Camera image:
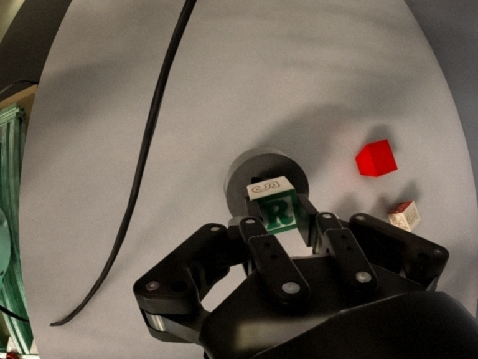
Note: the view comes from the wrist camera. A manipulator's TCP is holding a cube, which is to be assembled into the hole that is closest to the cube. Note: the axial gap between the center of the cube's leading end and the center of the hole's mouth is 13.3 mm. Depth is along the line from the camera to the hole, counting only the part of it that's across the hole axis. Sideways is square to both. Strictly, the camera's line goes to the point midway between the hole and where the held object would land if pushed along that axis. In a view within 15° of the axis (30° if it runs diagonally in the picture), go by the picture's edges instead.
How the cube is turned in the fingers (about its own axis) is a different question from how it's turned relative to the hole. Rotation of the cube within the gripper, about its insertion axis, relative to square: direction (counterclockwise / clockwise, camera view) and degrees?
counterclockwise, 13°
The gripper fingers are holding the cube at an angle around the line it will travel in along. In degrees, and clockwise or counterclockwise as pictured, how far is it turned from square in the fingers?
13 degrees, counterclockwise
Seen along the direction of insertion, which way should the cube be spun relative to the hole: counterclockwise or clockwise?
It should be spun clockwise.
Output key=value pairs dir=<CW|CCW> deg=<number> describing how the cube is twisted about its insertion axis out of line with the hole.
dir=CCW deg=18
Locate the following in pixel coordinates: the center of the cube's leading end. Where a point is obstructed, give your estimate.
(269, 198)
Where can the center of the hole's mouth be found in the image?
(268, 195)
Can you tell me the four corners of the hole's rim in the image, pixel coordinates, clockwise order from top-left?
(251, 176), (289, 178), (285, 213), (248, 212)
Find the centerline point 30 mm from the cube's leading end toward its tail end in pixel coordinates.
(276, 213)
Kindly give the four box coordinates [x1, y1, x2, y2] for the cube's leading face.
[246, 175, 291, 219]
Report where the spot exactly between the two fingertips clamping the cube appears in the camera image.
(274, 209)
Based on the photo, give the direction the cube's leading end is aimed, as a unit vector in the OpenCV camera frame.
[-0.04, -0.28, 0.96]
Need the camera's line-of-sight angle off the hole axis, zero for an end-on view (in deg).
23 deg
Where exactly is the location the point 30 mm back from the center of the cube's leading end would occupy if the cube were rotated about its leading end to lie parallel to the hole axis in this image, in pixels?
(277, 213)
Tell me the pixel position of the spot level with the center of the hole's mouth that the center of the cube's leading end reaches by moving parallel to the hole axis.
(266, 192)
